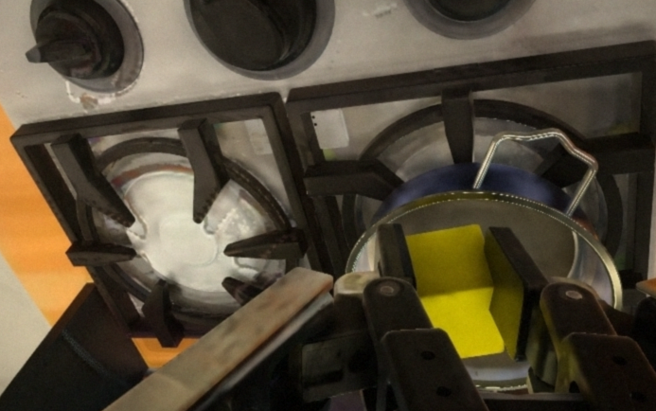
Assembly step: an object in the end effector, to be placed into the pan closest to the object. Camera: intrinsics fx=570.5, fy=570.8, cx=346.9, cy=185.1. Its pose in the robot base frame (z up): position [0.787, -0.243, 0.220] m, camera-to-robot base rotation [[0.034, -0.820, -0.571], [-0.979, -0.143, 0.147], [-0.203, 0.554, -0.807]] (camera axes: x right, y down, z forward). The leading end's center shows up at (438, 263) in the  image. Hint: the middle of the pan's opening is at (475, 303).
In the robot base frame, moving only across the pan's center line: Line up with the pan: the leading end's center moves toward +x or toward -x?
-x

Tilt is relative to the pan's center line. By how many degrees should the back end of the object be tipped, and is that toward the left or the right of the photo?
12.3°, toward the left.

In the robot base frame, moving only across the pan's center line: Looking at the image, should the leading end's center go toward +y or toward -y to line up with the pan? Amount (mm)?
16 mm -y

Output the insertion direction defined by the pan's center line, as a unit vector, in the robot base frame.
[0.00, 0.00, -1.00]

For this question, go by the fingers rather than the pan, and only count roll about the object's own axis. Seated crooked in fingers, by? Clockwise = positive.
-13.7°

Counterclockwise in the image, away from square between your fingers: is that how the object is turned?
Yes

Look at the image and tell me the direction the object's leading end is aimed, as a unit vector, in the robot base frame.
[-0.01, 0.21, -0.98]

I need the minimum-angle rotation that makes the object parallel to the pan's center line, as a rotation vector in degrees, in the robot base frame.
[-12, 0, 0]

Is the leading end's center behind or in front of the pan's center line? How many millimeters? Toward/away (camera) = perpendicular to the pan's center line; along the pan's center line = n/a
26 mm in front

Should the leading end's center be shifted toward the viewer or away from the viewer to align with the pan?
away

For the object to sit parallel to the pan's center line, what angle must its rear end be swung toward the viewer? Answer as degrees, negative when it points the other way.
0.8
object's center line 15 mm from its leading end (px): (445, 295)
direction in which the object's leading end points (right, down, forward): [-0.01, -0.57, 0.82]
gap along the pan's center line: 9 mm
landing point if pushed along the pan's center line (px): (440, 246)
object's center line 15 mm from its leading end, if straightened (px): (435, 295)
